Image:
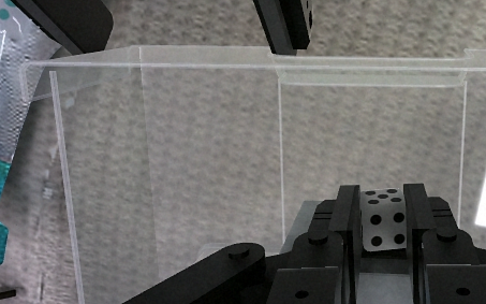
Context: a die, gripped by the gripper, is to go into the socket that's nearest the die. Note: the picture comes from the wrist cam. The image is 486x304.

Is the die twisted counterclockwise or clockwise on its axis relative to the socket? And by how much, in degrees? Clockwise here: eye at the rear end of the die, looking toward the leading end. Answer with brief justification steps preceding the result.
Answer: Across its leading end, its midline runs from [361, 242] to [406, 237]
Matched to the socket, that would run from [361, 240] to [407, 239]
So it's rolled about 10° counterclockwise
So: 10° counterclockwise
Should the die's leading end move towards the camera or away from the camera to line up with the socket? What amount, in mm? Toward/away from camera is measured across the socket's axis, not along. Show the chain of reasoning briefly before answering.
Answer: Leading end at [384, 240], socket at [389, 241]
Gap along the axis ≈ 4.4 mm
Pushed straight in, it lands at [384, 251]
Its miss has a component of 11.0 px towards the camera
Scale that way ≈ 1.43 px/mm
Offset = 11.0 / 1.43 = 7.7 mm
So: 7.7 mm away
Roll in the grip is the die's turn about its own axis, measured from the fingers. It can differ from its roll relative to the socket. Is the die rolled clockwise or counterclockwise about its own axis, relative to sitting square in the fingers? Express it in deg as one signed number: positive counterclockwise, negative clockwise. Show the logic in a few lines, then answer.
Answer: Across its leading end, its midline runs from [361, 242] to [406, 237]
Square in the fingers, that would run from [361, 240] to [407, 239]
So it's rolled about 9° counterclockwise
So: 9
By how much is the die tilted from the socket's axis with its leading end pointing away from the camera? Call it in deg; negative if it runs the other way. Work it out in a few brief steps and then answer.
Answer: If it were straight, the die would be seen about 62° from end-on
It's seen about 61° from end-on
Its rear end leans 62 - 61 = 1° towards the camera, so its leading end points away from the camera
So: 1
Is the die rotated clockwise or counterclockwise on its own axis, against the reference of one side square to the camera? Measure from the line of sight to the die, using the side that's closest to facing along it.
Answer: counterclockwise
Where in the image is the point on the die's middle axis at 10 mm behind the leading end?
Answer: [383, 212]
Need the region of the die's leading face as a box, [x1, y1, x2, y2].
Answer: [359, 227, 411, 254]
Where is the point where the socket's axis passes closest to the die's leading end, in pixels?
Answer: [389, 229]
